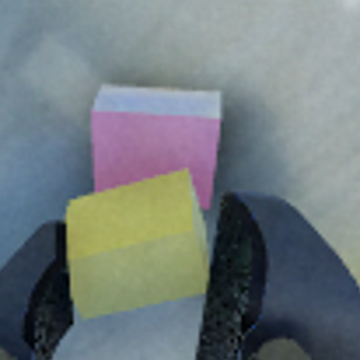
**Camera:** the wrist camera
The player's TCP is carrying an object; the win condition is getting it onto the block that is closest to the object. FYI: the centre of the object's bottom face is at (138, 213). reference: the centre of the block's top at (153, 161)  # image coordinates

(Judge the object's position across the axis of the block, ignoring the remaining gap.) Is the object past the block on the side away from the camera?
Yes

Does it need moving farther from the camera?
No.

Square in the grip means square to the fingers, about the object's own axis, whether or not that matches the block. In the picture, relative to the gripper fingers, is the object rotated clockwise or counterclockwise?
It's rotated counterclockwise.

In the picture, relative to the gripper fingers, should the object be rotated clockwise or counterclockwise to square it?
It should be rotated clockwise.

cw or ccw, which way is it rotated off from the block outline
ccw

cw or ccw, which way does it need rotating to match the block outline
cw

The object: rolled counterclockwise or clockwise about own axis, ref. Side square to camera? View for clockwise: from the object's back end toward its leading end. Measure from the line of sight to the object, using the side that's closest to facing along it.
Counterclockwise
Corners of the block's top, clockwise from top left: (90, 109), (221, 117), (210, 208), (94, 200)
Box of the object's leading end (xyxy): [69, 168, 205, 253]
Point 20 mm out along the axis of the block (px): (145, 206)
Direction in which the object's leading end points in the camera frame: [0.04, -0.63, 0.77]
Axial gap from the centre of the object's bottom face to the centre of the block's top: 4 mm
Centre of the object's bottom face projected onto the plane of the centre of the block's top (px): (139, 205)
